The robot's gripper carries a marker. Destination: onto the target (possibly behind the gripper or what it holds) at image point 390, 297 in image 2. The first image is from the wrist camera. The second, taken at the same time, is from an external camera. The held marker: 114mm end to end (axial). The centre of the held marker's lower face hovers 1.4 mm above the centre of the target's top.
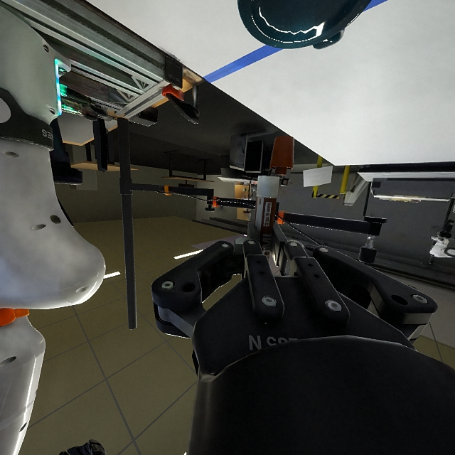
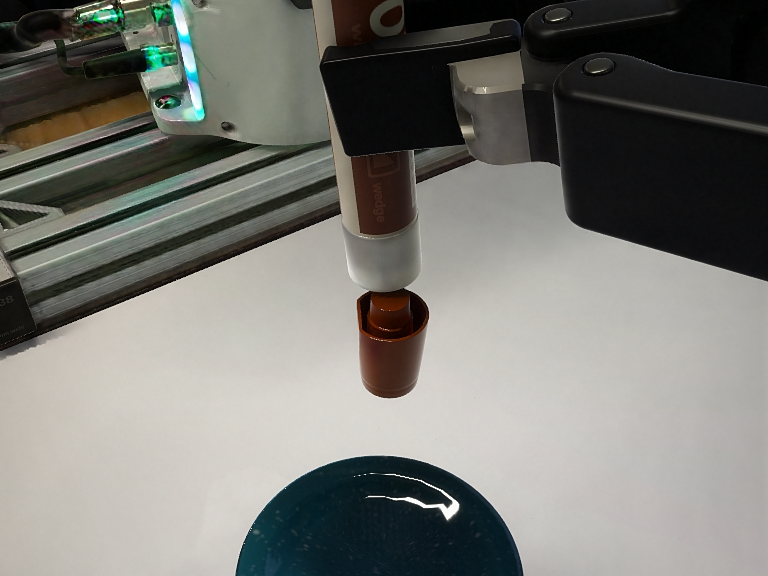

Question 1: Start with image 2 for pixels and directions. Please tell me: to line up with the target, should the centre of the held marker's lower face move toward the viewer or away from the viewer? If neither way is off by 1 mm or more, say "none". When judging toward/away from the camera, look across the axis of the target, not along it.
Toward
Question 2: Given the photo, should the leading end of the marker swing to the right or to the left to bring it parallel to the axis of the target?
Left
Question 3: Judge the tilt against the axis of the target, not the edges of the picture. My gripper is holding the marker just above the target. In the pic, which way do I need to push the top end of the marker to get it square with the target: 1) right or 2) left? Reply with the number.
1
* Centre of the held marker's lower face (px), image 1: (268, 176)
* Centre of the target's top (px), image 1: (280, 174)
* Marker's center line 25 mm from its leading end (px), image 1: (265, 205)
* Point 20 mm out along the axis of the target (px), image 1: (277, 199)
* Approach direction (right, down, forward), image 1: [0.06, -0.98, -0.20]
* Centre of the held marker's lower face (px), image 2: (385, 267)
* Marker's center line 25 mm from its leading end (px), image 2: (376, 183)
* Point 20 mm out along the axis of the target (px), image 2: (390, 231)
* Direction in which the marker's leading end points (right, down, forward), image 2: [0.08, 0.73, 0.68]
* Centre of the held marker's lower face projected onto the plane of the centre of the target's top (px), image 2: (385, 271)
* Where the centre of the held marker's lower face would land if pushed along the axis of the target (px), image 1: (269, 174)
